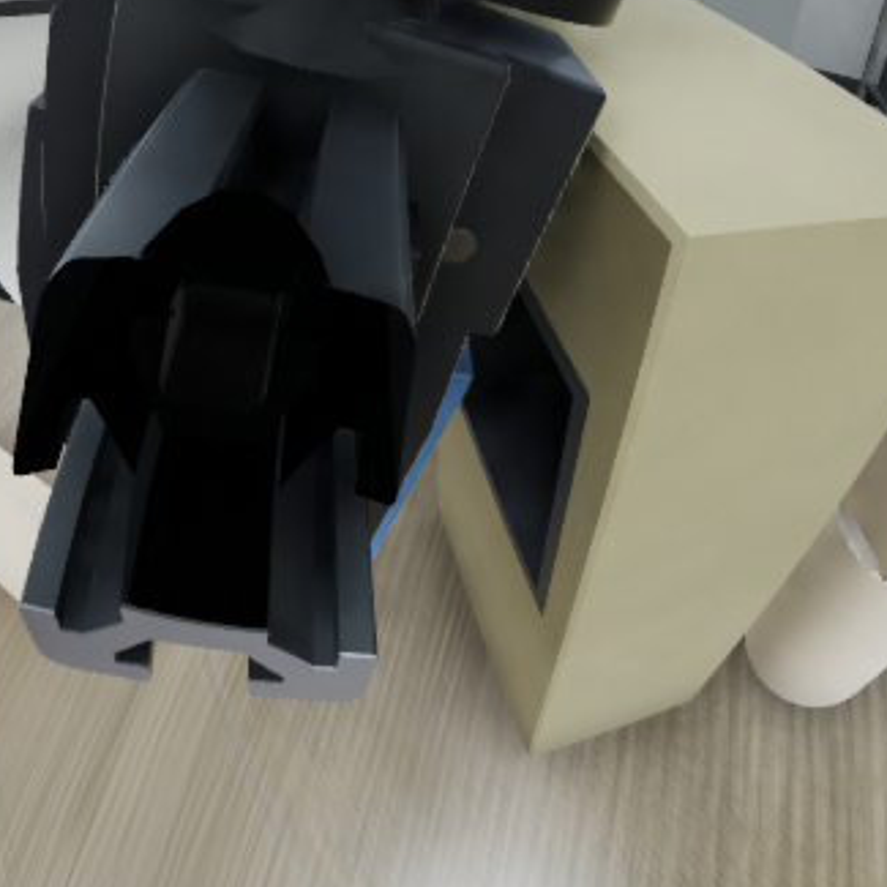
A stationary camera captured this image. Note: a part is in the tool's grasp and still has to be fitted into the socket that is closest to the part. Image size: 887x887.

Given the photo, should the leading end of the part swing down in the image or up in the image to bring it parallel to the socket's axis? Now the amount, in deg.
23° up
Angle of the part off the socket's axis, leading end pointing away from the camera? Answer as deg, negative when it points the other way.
10
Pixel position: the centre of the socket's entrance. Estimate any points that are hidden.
(499, 393)
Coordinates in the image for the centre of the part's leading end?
(408, 383)
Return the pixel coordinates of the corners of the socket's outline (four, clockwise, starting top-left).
(466, 188), (573, 396), (536, 590), (458, 391)
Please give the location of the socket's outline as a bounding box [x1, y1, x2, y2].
[458, 188, 573, 590]
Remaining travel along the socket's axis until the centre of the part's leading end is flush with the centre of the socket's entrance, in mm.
9.7 mm
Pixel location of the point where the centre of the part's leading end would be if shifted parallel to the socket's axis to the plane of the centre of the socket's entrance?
(490, 369)
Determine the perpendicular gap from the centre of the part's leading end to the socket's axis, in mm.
3.7
